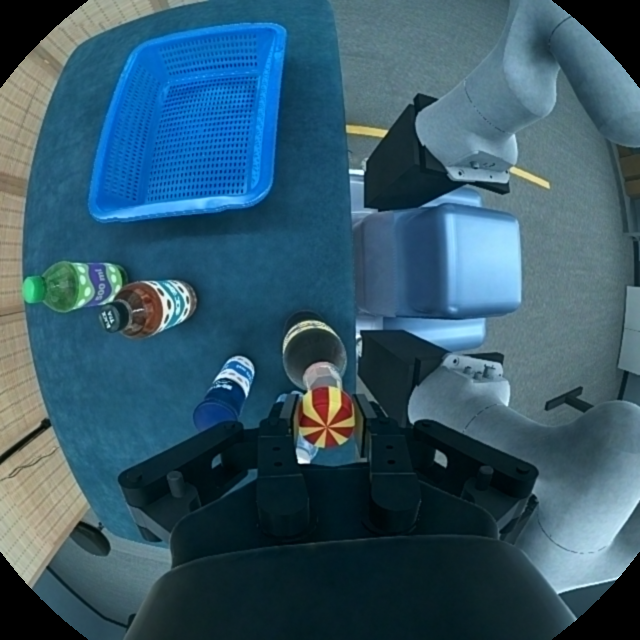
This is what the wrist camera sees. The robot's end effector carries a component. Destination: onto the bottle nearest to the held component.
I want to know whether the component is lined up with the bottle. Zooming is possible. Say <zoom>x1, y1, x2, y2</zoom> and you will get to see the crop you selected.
<zoom>250, 320, 370, 440</zoom>
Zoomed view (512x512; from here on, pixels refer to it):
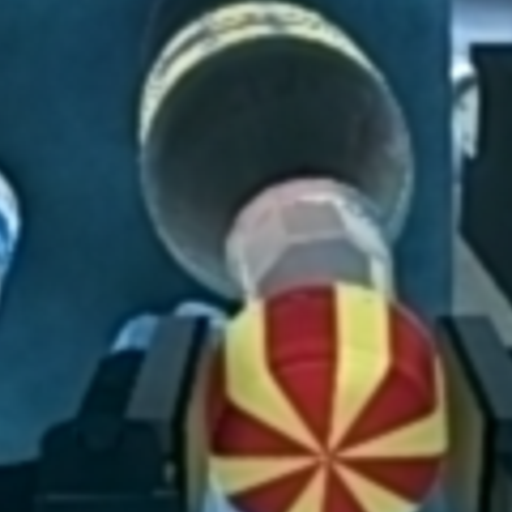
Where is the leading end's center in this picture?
[323, 386]
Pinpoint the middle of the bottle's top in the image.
[322, 298]
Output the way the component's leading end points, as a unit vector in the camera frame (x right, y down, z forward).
[-0.01, -0.19, 0.98]
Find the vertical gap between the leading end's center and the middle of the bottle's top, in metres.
0.0389 m
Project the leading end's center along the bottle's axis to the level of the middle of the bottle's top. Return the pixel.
[291, 278]
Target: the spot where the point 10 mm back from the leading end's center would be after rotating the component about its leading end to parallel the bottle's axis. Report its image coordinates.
[334, 421]
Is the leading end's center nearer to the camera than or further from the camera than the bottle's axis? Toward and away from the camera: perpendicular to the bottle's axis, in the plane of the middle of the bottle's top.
nearer
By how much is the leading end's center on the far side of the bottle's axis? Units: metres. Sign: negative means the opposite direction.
-0.0053
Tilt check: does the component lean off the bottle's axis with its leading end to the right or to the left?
right
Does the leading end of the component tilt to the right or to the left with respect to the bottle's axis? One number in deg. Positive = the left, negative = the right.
-7
